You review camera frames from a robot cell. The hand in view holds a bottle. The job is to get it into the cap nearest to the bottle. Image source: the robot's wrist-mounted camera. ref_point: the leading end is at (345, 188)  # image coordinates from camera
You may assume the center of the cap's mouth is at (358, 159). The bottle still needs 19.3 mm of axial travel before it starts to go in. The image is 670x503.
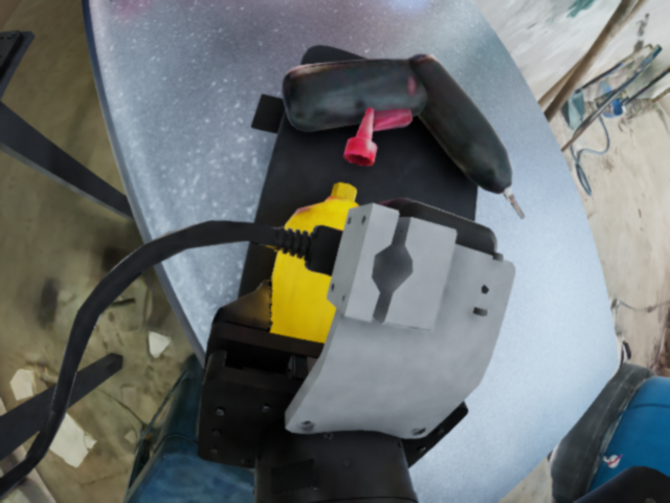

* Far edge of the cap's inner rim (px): (357, 163)
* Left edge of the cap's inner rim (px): (345, 156)
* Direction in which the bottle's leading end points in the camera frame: [0.24, -0.95, 0.20]
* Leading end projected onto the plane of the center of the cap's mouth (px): (352, 160)

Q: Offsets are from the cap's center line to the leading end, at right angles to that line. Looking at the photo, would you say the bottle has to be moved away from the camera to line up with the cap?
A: No

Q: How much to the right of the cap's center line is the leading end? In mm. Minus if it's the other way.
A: -3

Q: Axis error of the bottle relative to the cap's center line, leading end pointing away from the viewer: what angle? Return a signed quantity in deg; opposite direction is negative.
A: 8.4

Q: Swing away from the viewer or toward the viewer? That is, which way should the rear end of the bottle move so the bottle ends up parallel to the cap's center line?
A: Away
